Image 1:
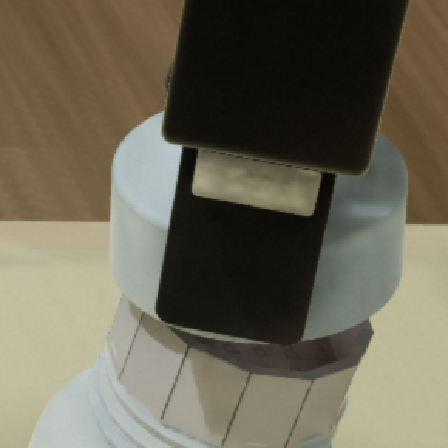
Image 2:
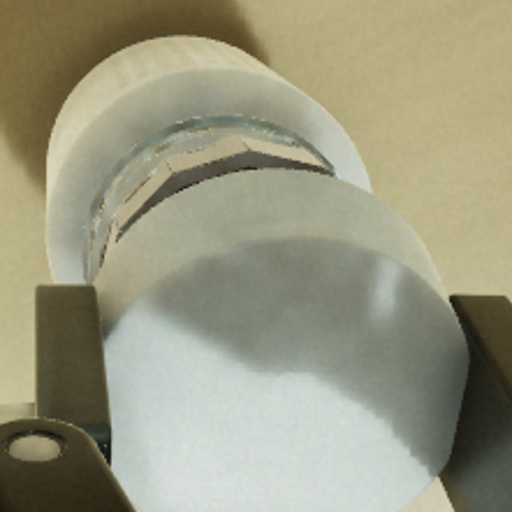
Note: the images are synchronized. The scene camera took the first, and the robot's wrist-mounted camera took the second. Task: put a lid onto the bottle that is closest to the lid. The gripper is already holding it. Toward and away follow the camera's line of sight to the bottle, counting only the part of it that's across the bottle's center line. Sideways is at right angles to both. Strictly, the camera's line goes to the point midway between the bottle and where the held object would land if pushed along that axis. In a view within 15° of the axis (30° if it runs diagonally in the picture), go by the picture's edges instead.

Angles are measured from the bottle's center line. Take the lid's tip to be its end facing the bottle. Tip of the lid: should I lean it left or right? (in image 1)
Left.
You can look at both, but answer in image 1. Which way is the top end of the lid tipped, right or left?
It's tipped left.
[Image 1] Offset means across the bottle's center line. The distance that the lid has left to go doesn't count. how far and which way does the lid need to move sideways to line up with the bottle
2 mm right
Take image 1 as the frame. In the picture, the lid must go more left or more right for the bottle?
More right
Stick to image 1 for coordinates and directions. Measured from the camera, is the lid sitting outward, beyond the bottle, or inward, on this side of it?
Inward
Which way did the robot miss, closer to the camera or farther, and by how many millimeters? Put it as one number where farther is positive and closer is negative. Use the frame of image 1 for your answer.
-1 mm
